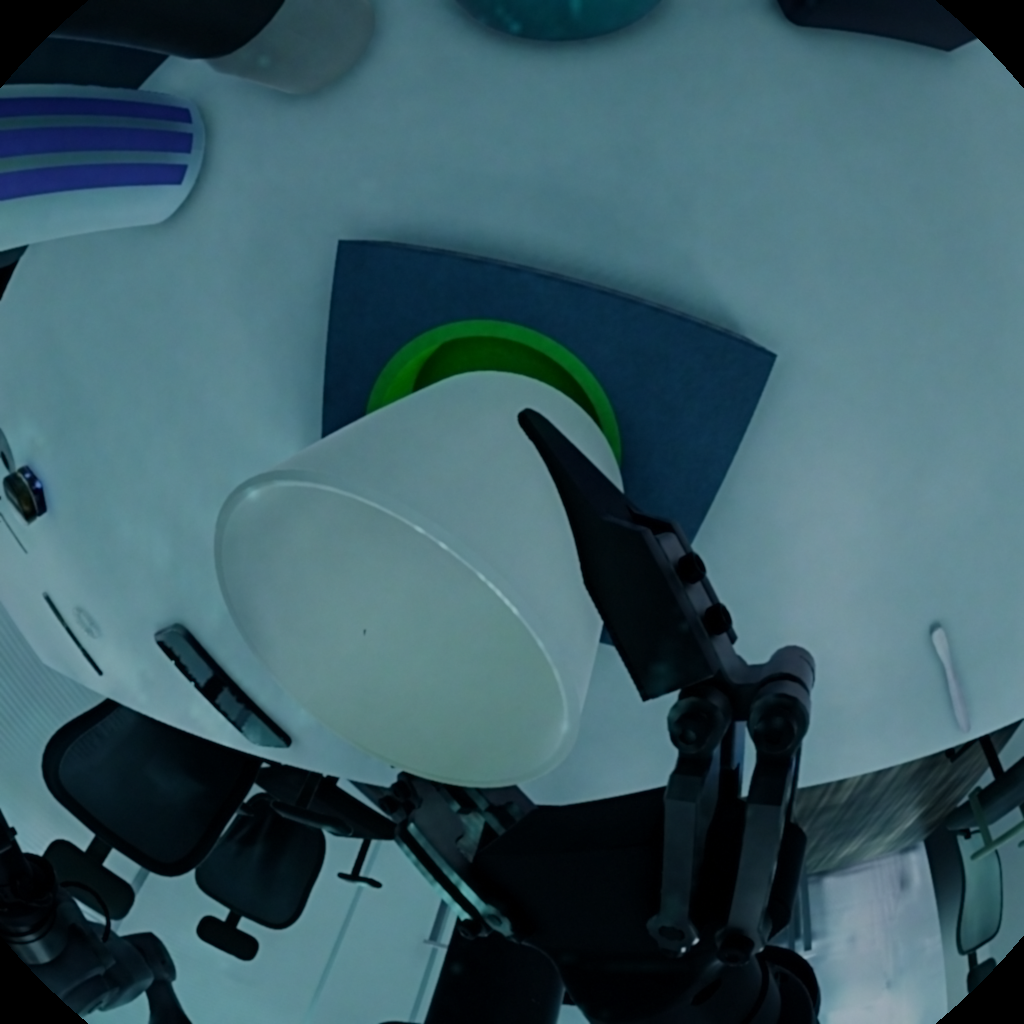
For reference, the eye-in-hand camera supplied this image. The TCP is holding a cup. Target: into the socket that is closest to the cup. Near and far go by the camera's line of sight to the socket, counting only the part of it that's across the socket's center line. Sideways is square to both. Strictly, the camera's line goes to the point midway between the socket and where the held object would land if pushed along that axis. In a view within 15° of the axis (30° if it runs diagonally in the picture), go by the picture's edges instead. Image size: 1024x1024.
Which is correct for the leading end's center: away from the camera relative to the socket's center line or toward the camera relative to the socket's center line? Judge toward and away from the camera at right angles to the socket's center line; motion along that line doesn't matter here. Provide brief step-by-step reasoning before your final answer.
Leading end at (502, 488), socket at (484, 455)
Gap along the axis ≈ 11.5 mm
Pushed straight in, it lands at (510, 473)
Its miss has a component of 3.1 px away from the camera
Scale that way ≈ 2.67 px/mm
Offset = 3.1 / 2.67 = 1.2 mm
=> Away
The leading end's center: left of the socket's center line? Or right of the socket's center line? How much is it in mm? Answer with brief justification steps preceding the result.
Leading end at (502, 488), socket at (484, 455)
Gap along the axis ≈ 11.5 mm
Pushed straight in, it lands at (510, 473)
Its miss has a component of 31.1 px right
Scale that way ≈ 3.02 px/mm
Offset = 31.1 / 3.02 = 10.3 mm
=> Right, 10.3 mm
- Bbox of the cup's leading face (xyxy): [399, 371, 622, 585]
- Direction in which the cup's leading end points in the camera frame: [0.32, -0.48, 0.82]
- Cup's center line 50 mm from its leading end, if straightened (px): (452, 591)
